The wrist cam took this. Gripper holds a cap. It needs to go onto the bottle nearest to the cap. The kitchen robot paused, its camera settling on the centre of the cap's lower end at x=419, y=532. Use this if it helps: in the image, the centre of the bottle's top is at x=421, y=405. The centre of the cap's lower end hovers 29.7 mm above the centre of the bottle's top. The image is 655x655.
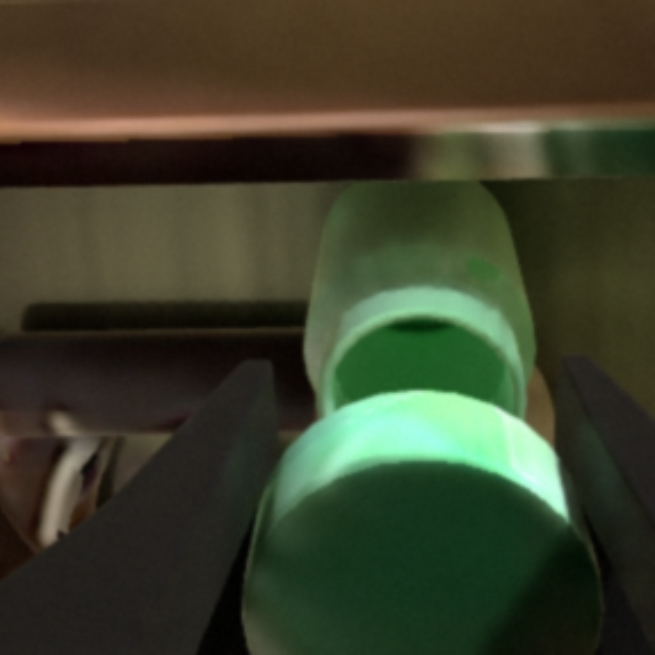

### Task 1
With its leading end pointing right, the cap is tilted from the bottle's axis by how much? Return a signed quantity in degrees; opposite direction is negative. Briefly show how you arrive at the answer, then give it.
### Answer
Leading end at x=419, y=532
10 mm back along its center line: x=422, y=610
If it were straight, that would be at x=420, y=611
The difference has a component of 1.3 px right
At about 12.22 px/mm, that's 1.3 / 12.22 = 0.1 mm
Its tail end leans asin(0.1 / 10) = 1° that way, so its leading end points left
Final answer: -1

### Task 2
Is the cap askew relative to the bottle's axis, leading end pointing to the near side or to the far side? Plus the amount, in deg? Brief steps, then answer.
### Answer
Leading end at x=419, y=532
10 mm back along its center line: x=422, y=610
If it were straight, that would be at x=420, y=611
The difference has a component of 1.3 px to the near side
At about 10.16 px/mm, that's 1.3 / 10.16 = 0.1 mm
Its tail end leans asin(0.1 / 10) = 1° that way, so its leading end points to the far side
Final answer: 1° to the far side

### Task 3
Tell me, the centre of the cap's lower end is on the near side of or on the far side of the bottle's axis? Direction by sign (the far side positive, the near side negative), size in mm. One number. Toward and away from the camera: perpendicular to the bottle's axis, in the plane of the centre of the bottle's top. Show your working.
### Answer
Leading end at x=419, y=532, bottle at x=421, y=405
Gap along the axis ≈ 29.7 mm
Pushed straight on, it lands at x=415, y=366
Its miss has a component of 39.1 px to the near side
Scale that way ≈ 7.61 px/mm
Offset = 39.1 / 7.61 = 5.1 mm
Final answer: -5.1

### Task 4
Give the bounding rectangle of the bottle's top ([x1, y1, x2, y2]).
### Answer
[315, 309, 526, 496]

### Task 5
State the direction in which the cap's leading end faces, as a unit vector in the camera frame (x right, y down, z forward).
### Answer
[0.01, -0.27, 0.96]

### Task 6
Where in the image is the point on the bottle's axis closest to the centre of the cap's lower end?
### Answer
x=426, y=580

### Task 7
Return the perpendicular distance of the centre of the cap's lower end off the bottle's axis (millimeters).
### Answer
5.2
